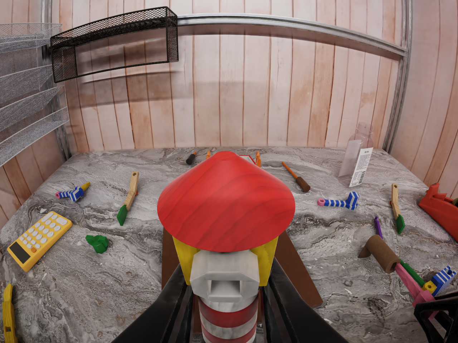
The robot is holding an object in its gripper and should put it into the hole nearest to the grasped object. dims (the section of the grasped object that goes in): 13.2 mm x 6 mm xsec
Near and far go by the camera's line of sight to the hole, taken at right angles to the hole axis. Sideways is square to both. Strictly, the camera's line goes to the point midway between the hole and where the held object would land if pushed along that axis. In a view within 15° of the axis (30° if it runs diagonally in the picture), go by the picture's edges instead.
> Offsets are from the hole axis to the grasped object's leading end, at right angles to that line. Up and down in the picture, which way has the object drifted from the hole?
Up
